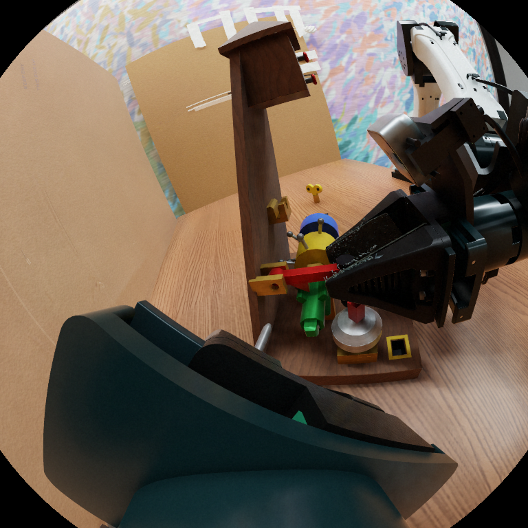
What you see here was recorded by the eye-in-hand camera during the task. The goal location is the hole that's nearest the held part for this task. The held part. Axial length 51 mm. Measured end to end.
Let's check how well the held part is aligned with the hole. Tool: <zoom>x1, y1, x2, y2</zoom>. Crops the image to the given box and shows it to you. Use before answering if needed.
<zoom>230, 250, 350, 370</zoom>
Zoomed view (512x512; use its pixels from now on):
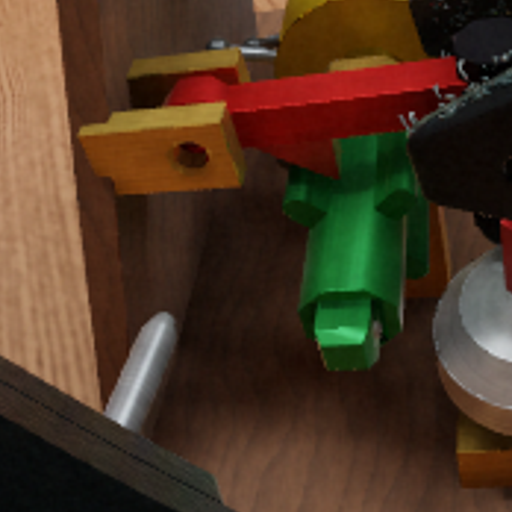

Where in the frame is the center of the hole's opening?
[190, 159]

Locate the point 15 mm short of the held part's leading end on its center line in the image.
[135, 390]

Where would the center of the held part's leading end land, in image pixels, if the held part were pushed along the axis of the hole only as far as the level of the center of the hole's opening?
[204, 176]

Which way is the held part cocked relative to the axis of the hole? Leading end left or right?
Right

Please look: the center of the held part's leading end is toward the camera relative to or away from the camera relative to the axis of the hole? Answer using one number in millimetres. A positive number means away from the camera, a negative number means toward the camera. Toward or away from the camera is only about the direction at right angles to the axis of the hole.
3
